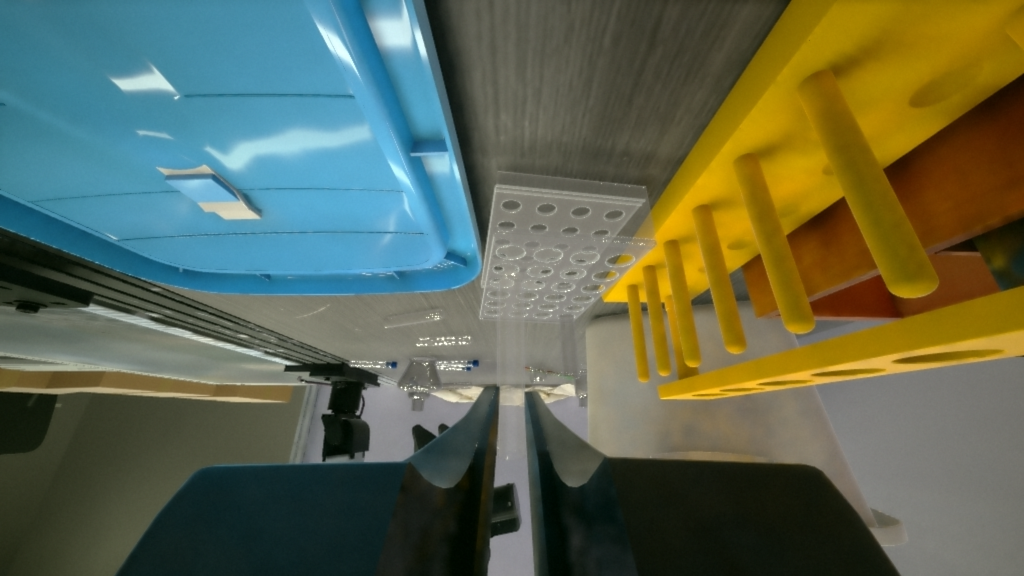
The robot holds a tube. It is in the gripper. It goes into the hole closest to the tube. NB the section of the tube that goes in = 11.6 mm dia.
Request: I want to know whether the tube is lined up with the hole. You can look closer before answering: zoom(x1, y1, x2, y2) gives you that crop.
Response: zoom(430, 220, 580, 370)
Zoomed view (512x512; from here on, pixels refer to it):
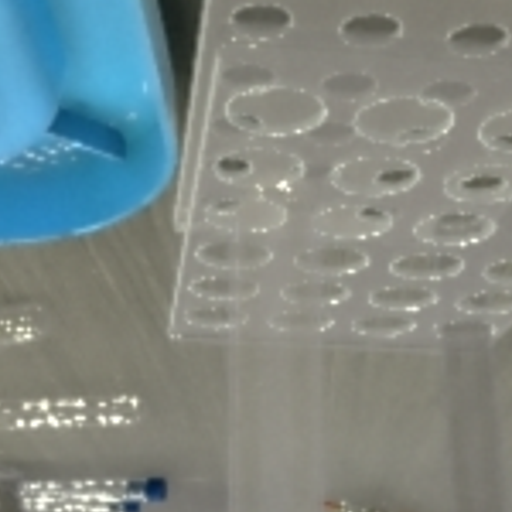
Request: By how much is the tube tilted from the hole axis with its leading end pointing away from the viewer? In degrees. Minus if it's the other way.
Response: -12.0
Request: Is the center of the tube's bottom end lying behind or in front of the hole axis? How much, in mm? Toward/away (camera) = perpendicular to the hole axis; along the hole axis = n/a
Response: In front, 6.5 mm
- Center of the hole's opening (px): (275, 112)
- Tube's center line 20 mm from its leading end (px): (275, 320)
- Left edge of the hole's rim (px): (227, 112)
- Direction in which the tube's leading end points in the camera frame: [-0.01, -0.98, 0.18]
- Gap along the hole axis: 12.1 mm
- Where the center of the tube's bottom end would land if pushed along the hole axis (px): (275, 90)
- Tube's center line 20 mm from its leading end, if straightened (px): (273, 313)
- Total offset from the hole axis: 6.5 mm
